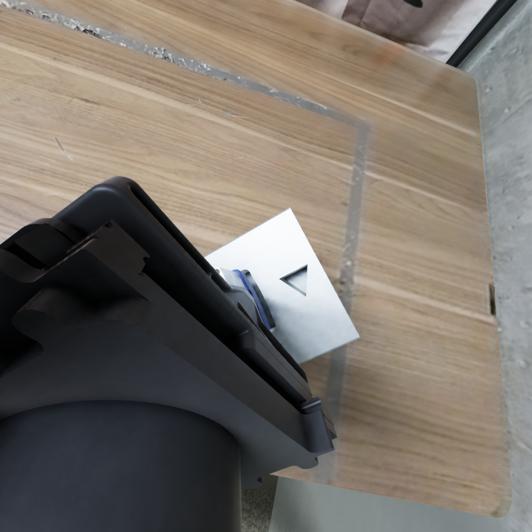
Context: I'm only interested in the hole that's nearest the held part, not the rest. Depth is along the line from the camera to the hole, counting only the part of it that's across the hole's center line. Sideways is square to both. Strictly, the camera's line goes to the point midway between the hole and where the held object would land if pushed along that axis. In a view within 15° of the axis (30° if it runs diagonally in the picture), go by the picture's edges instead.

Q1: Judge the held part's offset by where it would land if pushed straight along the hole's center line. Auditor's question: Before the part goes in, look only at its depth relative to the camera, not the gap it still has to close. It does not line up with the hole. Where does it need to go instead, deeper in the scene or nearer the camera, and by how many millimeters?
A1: Nearer the camera, 1.7 mm
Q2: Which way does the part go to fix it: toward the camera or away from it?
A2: Toward the camera, 1.7 mm.
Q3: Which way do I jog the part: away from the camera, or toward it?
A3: toward
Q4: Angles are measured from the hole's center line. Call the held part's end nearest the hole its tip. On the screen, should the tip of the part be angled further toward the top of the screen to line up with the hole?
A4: Yes
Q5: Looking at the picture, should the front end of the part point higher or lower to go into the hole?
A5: higher
